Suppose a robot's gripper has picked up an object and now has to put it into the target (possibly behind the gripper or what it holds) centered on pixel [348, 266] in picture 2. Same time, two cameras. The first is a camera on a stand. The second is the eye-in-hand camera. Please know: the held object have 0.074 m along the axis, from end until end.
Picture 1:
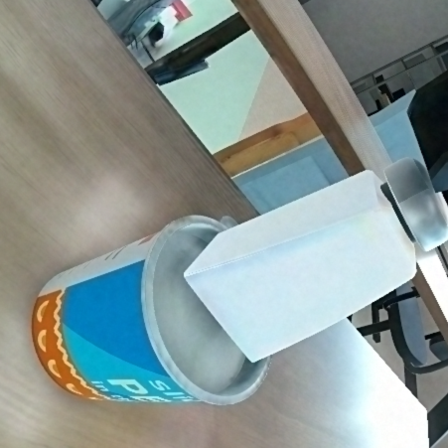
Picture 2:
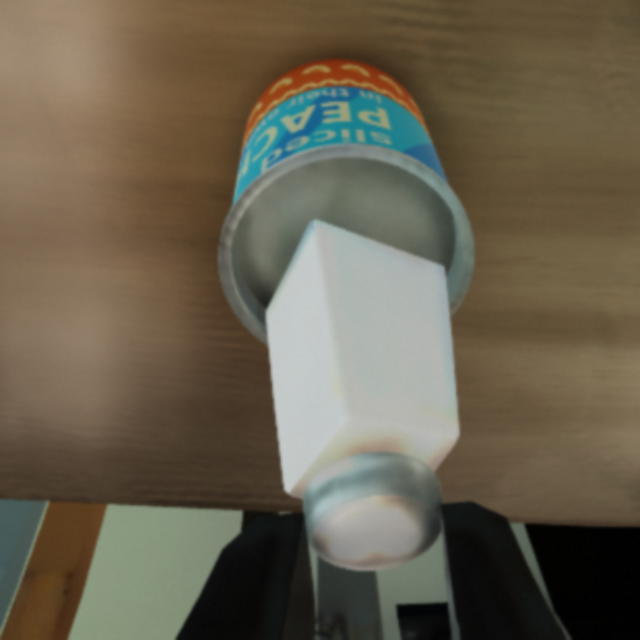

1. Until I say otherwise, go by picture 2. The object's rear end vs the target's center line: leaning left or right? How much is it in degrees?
1 deg right
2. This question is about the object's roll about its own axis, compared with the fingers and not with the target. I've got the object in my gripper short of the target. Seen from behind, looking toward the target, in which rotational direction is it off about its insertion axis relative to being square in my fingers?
Clockwise
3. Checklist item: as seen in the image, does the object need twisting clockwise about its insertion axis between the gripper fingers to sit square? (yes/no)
No
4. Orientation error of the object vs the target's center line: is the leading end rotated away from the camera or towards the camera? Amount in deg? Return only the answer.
7 deg towards
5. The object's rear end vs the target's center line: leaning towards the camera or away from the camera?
away
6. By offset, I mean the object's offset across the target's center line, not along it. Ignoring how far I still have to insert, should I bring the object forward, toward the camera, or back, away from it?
I should bring it forward.
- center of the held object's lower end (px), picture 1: [232, 293]
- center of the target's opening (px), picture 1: [220, 307]
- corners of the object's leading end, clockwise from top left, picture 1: [216, 229], [272, 306], [251, 364], [180, 276]
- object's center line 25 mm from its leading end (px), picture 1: [295, 266]
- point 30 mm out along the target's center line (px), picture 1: [297, 286]
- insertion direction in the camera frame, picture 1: [-0.81, 0.39, 0.43]
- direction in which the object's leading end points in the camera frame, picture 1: [-0.80, 0.48, 0.34]
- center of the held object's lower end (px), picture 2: [352, 289]
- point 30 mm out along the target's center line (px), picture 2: [355, 333]
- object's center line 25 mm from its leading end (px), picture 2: [360, 357]
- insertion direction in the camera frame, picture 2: [-0.11, -0.53, 0.84]
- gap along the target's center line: 5.3 mm
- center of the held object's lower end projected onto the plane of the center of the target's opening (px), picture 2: [351, 278]
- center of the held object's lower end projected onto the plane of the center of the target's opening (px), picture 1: [220, 297]
